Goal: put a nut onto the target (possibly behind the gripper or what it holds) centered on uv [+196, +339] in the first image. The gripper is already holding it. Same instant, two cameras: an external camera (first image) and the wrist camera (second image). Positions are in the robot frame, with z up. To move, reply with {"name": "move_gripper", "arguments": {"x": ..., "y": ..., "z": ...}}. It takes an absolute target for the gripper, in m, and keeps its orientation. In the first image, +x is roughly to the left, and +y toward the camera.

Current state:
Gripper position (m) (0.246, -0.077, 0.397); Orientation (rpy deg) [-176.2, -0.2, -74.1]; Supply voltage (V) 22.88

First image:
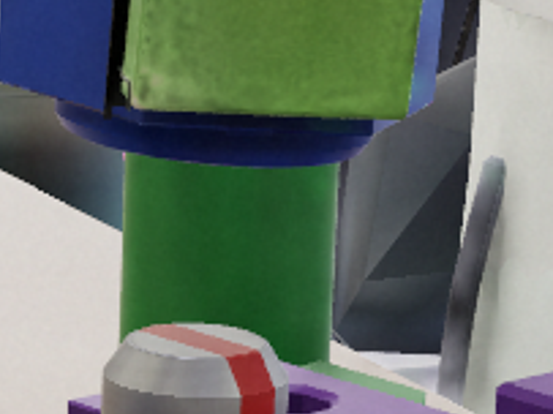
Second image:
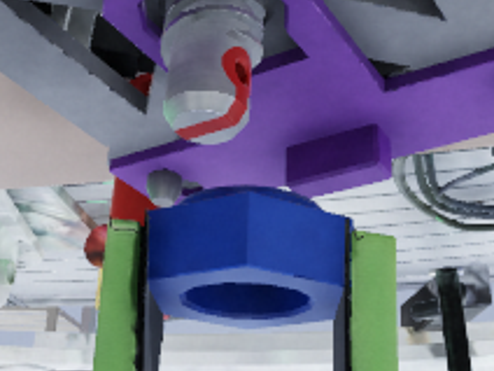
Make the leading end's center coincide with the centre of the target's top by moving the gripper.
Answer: {"name": "move_gripper", "arguments": {"x": 0.246, "y": -0.068, "z": 0.381}}
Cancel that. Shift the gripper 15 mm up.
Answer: {"name": "move_gripper", "arguments": {"x": 0.246, "y": -0.077, "z": 0.412}}
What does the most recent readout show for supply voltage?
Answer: 22.88 V
